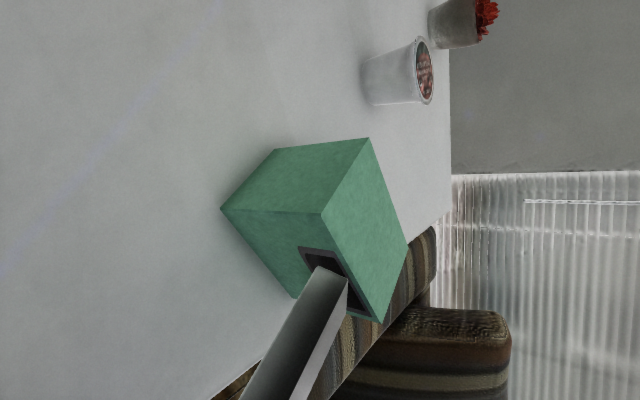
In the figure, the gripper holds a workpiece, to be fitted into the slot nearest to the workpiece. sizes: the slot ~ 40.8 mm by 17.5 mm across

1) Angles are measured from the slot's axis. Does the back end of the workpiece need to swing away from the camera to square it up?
No

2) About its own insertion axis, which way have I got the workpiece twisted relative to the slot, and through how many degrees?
Clockwise, through 24.2 degrees.

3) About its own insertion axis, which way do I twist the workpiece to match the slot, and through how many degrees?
Counterclockwise, through 24.2 degrees.

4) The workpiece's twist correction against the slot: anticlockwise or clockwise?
The twist correction is anticlockwise.
